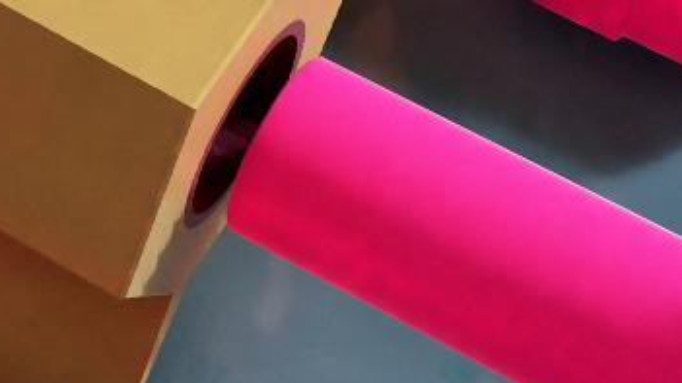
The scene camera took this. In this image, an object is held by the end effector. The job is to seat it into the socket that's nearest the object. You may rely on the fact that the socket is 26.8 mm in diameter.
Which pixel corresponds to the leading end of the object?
(274, 143)
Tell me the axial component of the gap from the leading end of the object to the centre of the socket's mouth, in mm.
4 mm
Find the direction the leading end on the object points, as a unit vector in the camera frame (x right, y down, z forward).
[-0.84, -0.48, 0.26]
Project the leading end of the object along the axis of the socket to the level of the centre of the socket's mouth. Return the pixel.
(245, 127)
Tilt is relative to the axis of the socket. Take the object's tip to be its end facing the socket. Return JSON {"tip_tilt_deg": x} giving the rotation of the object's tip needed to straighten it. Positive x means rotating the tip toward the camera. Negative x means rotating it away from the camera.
{"tip_tilt_deg": 2}
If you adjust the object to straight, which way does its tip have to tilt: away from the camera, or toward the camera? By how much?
Toward the camera, 2 degrees
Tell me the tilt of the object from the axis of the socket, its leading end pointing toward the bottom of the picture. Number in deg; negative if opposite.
1
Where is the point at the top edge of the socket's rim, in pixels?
(295, 35)
